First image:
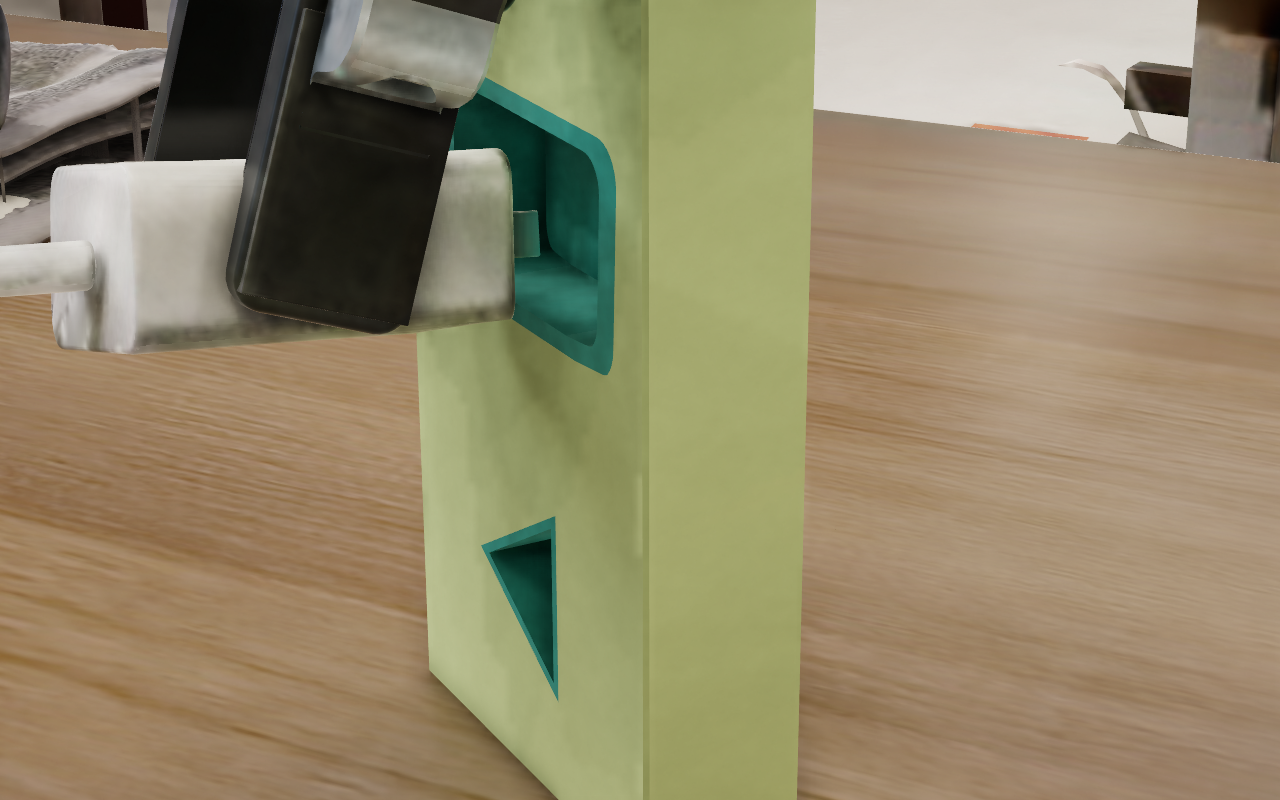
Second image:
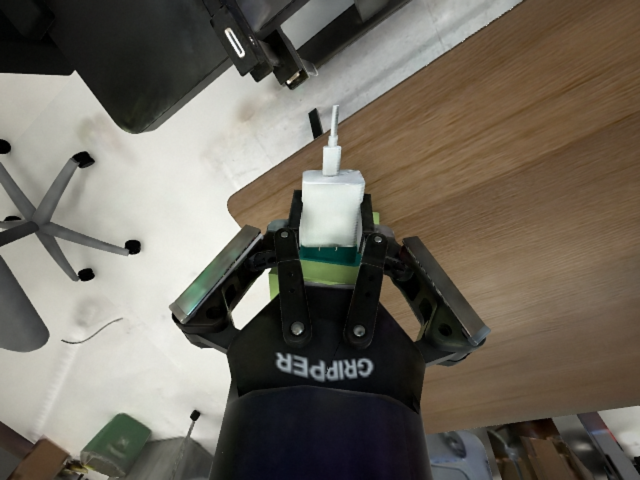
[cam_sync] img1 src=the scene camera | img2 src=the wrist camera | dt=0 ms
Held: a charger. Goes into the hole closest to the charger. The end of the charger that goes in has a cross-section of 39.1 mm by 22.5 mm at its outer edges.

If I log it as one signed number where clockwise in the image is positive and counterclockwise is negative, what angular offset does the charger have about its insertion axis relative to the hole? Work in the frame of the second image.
-16°
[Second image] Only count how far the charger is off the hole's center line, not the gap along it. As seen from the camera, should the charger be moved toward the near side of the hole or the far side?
near
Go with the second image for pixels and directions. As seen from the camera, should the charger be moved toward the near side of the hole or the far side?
near
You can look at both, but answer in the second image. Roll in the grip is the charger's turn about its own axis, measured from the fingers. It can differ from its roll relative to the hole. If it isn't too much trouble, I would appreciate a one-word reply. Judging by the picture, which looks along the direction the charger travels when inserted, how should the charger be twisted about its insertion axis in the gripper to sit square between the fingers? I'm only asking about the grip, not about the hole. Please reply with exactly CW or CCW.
CW
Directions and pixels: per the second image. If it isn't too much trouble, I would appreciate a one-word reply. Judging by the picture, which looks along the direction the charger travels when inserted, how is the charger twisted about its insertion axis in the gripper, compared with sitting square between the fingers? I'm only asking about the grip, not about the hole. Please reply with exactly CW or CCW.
CCW
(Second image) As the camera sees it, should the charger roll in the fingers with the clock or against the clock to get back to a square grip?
with the clock
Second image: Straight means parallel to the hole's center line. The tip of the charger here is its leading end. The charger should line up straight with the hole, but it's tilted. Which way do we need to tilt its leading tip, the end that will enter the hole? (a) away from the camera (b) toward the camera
b
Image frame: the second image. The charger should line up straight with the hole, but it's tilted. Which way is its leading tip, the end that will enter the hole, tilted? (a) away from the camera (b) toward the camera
a
